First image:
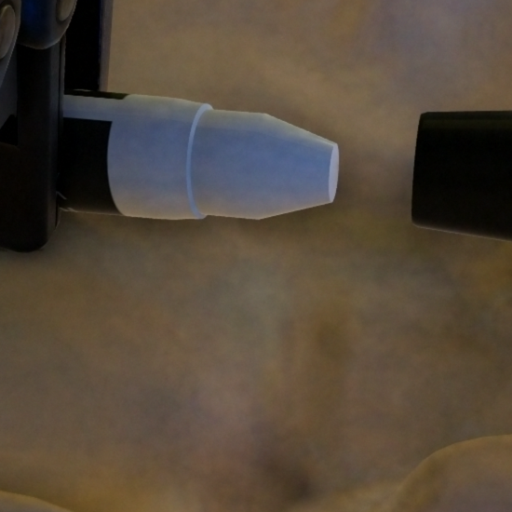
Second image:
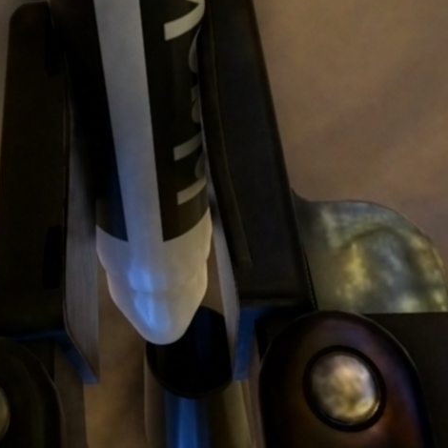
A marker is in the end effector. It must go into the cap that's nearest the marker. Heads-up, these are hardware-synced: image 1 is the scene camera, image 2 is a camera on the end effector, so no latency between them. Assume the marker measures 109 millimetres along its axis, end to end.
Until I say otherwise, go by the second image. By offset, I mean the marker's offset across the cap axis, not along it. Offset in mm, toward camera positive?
1.9 mm
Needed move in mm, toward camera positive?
-1.9 mm
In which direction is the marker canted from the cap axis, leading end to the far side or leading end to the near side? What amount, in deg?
1 degree to the far side
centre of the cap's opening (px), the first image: [417, 169]
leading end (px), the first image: [333, 173]
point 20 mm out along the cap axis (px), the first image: [277, 159]
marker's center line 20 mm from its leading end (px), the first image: [191, 160]
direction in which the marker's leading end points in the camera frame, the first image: [0.99, 0.10, -0.10]
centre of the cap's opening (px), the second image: [193, 347]
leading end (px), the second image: [161, 319]
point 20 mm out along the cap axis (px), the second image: [186, 268]
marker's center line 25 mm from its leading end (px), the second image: [149, 208]
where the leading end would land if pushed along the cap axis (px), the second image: [166, 361]
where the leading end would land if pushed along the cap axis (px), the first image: [414, 178]
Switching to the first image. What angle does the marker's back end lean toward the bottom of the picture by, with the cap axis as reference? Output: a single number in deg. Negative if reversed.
-1
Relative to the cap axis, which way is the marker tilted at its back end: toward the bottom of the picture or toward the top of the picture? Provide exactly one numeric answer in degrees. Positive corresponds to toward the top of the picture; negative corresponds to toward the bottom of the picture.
1
